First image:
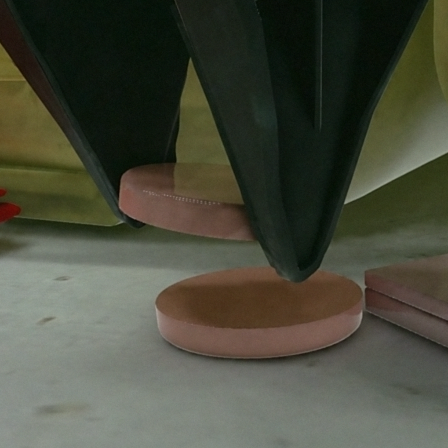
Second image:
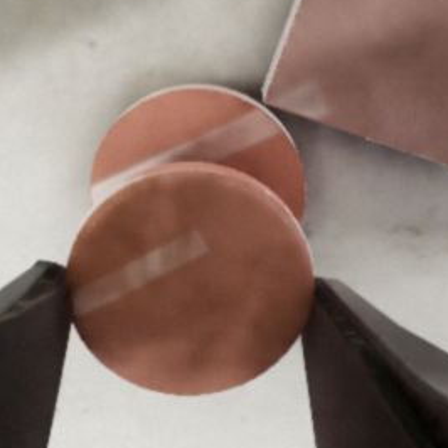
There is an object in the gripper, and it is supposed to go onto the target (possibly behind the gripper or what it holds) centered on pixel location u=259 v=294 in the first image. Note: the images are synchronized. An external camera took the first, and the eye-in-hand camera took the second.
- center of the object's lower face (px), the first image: (228, 213)
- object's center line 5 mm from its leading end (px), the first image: (230, 194)
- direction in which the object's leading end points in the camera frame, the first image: [-0.11, 0.97, 0.21]
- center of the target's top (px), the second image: (197, 198)
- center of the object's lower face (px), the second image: (190, 279)
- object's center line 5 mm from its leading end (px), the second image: (190, 288)
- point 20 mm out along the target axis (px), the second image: (191, 232)
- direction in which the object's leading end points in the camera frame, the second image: [-0.04, -0.41, 0.91]
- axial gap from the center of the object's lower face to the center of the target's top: 24.6 mm
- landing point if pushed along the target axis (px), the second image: (196, 232)
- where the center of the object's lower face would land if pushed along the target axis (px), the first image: (232, 303)

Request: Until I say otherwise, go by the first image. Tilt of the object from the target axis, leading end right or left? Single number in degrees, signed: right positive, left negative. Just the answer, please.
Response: -8

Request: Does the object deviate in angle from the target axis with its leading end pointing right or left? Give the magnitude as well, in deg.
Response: 8° left

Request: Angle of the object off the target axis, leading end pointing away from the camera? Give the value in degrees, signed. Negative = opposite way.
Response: 0

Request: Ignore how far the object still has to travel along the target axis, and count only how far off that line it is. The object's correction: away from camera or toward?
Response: Away from the camera.

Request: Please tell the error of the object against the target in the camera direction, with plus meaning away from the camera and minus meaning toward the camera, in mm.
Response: -7.0 mm

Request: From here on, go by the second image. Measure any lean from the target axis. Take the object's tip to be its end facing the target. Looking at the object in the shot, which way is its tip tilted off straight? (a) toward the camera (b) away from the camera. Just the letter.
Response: b

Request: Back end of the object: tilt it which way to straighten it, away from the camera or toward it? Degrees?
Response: Away from the camera, 7°
